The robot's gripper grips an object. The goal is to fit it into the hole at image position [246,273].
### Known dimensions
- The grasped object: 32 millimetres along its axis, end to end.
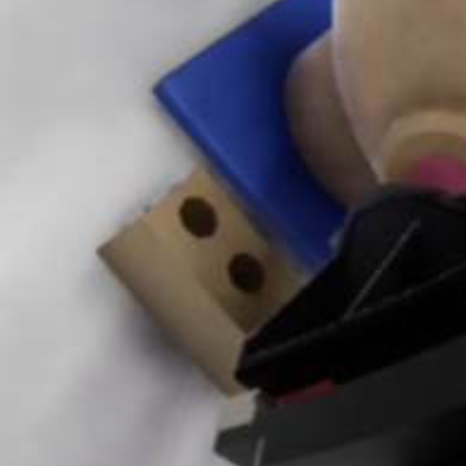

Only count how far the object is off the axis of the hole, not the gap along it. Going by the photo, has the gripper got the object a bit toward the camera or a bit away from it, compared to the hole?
A bit away from the camera, 14.0 mm.
